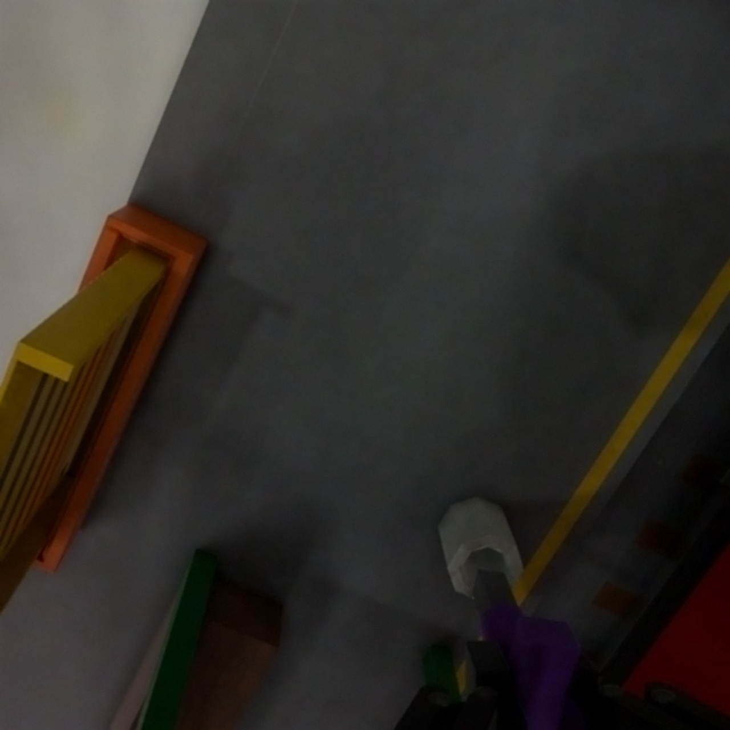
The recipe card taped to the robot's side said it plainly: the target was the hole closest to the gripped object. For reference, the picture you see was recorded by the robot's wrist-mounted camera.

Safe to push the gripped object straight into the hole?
Not yet. Tilt the gripped object's rear end 6 degrees to the far side, pivoting on its leading end. Move the gripped object 5 mm to the far side. Then slide it straight in.
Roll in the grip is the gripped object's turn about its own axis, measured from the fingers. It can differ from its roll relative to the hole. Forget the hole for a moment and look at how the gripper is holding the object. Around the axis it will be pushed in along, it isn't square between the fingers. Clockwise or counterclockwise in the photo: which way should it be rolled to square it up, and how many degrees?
counterclockwise, 10 degrees
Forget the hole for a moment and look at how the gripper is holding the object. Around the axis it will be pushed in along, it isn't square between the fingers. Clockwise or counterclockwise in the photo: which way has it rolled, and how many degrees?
clockwise, 10 degrees
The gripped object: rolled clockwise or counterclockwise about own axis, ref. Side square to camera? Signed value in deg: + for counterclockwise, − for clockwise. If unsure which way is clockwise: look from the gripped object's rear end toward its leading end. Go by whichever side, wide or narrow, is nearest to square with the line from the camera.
-30
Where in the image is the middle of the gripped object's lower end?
[486, 578]
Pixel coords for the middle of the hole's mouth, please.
[486, 569]
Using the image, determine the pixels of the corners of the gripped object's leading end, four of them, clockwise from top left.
[477, 565], [500, 569], [495, 590], [472, 586]
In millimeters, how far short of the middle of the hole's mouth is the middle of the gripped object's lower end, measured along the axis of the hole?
11 mm
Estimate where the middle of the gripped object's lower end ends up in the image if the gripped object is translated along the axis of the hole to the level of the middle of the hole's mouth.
[480, 557]
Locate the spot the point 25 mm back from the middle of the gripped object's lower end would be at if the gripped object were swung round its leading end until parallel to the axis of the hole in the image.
[503, 634]
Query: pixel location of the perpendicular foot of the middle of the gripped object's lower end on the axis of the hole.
[492, 590]
